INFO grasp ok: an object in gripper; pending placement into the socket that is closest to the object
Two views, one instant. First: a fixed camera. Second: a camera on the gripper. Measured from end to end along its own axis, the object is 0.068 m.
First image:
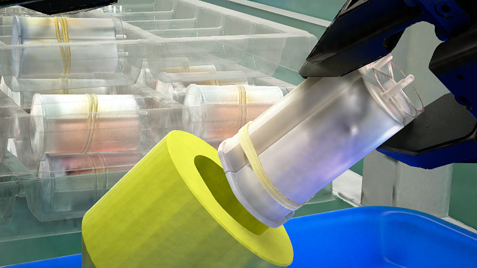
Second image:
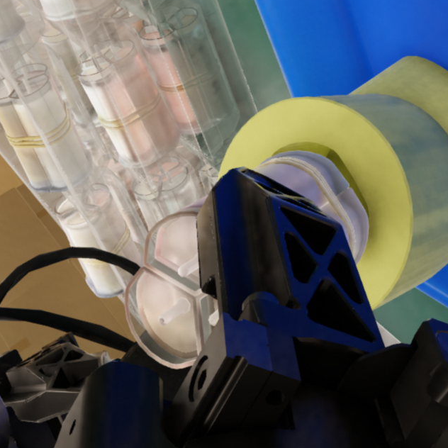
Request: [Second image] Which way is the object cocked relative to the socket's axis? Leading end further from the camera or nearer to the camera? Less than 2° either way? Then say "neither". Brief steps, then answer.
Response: Leading end at [301, 220]
50 mm back along its center line: [224, 276]
If it were straight, that would be at [190, 252]
The difference has a component of 24.7 px nearer to the camera
At about 3.6 px/mm, that's 24.7 / 3.6 = 6.9 mm
Its rear end leans asin(6.9 / 50) = 8° that way, so its leading end points further from the camera
Answer: further
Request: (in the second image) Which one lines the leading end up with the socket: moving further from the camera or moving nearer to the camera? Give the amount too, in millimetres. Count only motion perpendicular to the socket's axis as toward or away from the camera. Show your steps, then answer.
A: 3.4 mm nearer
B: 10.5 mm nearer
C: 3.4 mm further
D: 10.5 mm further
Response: The second image: leading end at [301, 220], socket at [307, 210]
The first image: leading end at [255, 184], socket at [232, 195]
Let g be the gap along the axis, d the offset away from the second image's camera, and s the offset downward in the second image
s ≈ 2.0 mm
In the second image it looks 2.1 mm out along the axis: 0.51 g + 0.86 d - 0.01 s = 2.1
In the first image it looks 8.7 mm out along the axis: 0.96 g + 0.1 d - 0.26 s = 8.7
Solving: g = 10.0 mm, d = -3.4 mm
Answer: C
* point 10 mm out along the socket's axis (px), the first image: [252, 177]
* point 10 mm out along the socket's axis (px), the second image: [289, 215]
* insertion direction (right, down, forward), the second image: [0.48, 0.04, 0.88]
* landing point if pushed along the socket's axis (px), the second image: [319, 214]
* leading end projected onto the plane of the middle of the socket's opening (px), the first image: [235, 202]
